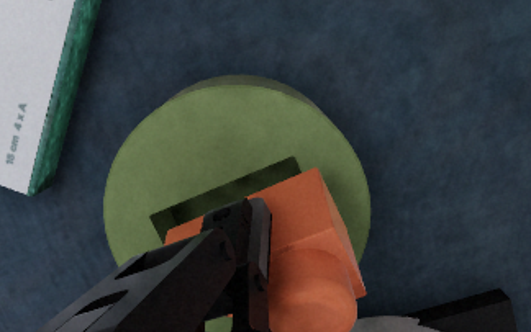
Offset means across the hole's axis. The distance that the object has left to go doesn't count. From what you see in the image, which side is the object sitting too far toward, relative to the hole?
The right

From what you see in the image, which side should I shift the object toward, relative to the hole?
The left

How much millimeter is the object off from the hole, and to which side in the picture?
8 mm to the right

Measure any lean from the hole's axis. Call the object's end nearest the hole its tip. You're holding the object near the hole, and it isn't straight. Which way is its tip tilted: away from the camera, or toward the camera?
toward

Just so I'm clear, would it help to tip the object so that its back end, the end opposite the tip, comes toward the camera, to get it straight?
Yes

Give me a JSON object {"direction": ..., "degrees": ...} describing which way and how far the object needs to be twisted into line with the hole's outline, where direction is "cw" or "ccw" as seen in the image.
{"direction": "cw", "degrees": 3}

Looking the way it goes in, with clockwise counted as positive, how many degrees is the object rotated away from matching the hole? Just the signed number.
-3

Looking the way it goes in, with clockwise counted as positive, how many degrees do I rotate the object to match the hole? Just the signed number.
+3

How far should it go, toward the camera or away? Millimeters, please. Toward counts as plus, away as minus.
-2 mm

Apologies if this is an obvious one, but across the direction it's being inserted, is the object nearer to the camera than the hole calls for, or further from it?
nearer

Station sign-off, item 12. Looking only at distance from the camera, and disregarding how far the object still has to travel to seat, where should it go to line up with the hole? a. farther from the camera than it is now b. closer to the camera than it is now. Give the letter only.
a
